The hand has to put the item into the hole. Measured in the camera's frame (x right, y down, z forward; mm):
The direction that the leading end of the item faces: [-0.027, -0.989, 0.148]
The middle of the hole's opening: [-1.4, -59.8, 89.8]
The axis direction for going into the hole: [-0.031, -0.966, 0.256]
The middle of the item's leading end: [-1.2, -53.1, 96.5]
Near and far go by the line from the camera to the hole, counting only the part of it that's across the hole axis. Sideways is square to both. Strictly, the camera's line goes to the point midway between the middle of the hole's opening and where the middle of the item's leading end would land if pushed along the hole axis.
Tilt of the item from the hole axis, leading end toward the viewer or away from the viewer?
toward
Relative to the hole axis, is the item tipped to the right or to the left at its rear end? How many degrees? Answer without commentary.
0°
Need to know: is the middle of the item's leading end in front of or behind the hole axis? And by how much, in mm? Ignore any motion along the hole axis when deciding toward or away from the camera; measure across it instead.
behind, 8.1 mm
